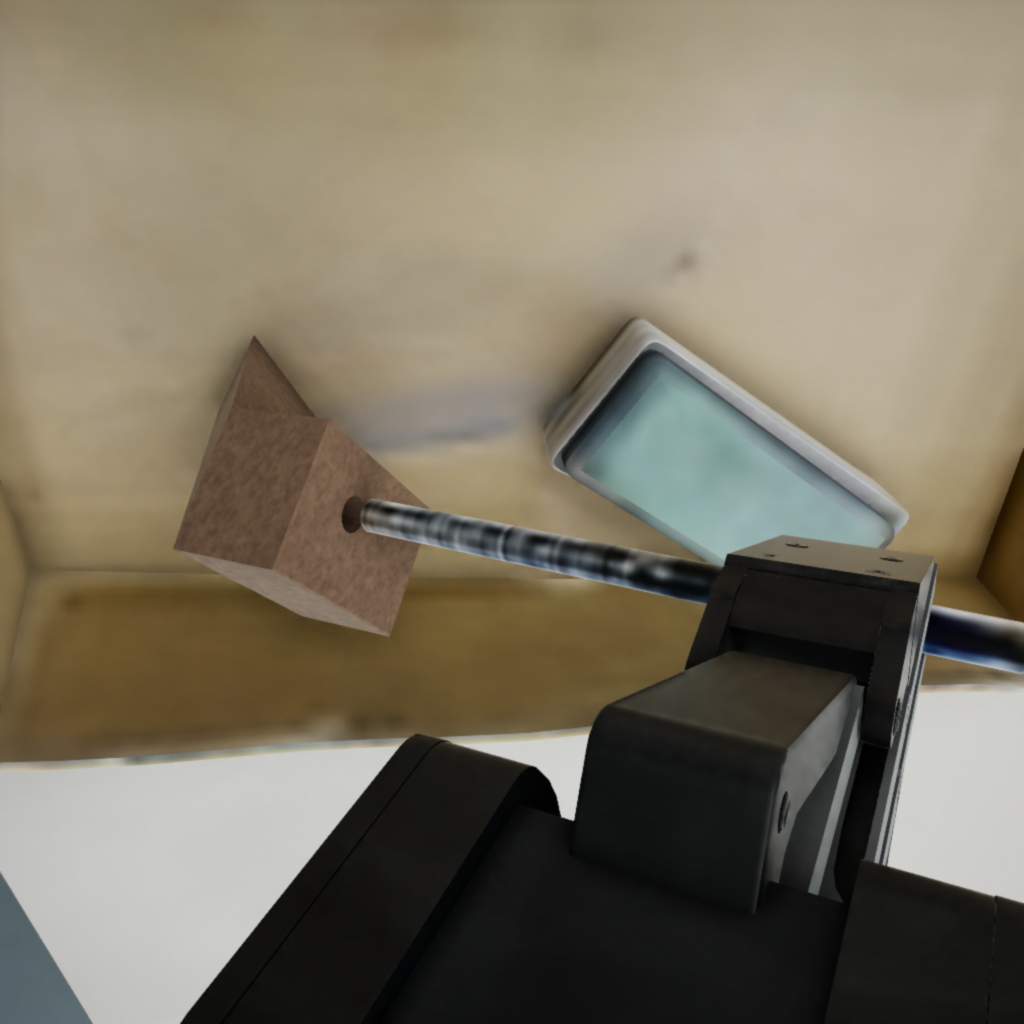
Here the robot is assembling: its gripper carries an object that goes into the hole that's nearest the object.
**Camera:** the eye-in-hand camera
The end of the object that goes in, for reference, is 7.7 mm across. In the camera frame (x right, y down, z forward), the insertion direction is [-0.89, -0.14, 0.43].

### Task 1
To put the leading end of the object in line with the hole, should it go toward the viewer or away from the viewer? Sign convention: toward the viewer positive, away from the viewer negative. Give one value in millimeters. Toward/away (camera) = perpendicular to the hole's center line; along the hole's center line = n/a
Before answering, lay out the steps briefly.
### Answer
Leading end at x=368, y=514, hole at x=353, y=514
Gap along the axis ≈ 3.1 mm
Pushed straight in, it lands at x=357, y=512
Its miss has a component of 3.8 px away from the viewer
Scale that way ≈ 2.49 px/mm
Offset = 3.8 / 2.49 = 1.5 mm
=> 1.5
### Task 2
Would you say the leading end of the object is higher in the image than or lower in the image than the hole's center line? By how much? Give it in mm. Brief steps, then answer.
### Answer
Leading end at x=368, y=514, hole at x=353, y=514
Gap along the axis ≈ 3.1 mm
Pushed straight in, it lands at x=357, y=512
Its miss has a component of 2.4 px toward the top of the picture
Scale that way ≈ 4.31 px/mm
Offset = 2.4 / 4.31 = 0.6 mm
=> Higher, 0.6 mm
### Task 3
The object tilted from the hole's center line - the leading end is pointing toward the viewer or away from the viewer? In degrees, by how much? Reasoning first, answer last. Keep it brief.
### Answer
If it were straight, the object would be seen about 56° from end-on
It's seen about 52° from end-on
Its rear end leans 56 - 52 = 4° toward the viewer, so its leading end points away from the viewer
=> Away, 4°
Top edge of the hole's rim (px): x=356, y=495
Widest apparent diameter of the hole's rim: 38 px
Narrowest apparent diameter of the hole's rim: 22 px
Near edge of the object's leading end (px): x=357, y=512
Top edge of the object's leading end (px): x=371, y=498
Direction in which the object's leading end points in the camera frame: [-0.86, -0.16, 0.49]
